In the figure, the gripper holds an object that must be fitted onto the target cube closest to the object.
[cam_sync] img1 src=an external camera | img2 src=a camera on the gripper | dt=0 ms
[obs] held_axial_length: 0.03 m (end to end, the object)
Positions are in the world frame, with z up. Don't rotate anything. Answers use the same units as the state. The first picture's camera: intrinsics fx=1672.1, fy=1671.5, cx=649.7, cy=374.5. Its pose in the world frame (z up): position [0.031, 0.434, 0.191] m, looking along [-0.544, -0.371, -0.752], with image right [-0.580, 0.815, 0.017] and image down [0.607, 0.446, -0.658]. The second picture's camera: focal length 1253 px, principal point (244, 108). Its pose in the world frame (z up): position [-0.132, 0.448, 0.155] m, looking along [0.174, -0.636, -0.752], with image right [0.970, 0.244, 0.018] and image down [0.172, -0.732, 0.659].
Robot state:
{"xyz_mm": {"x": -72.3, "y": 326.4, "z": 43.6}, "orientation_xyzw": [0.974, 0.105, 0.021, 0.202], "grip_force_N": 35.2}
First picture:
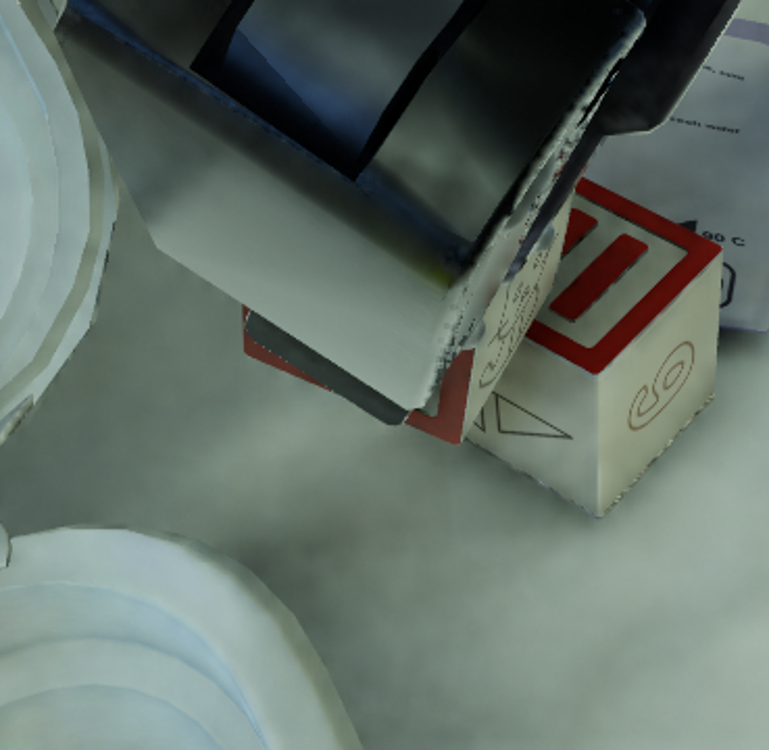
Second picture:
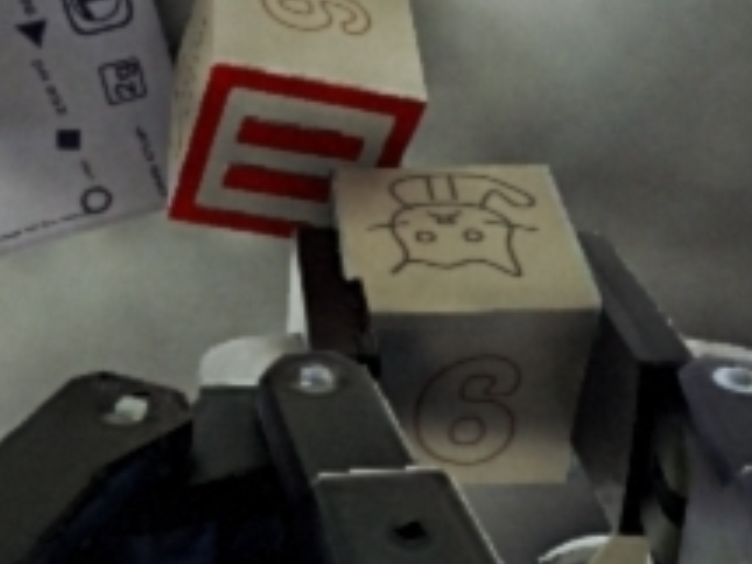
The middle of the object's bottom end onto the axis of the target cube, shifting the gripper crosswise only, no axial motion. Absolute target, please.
{"x": -95.4, "y": 336.0, "z": 43.6}
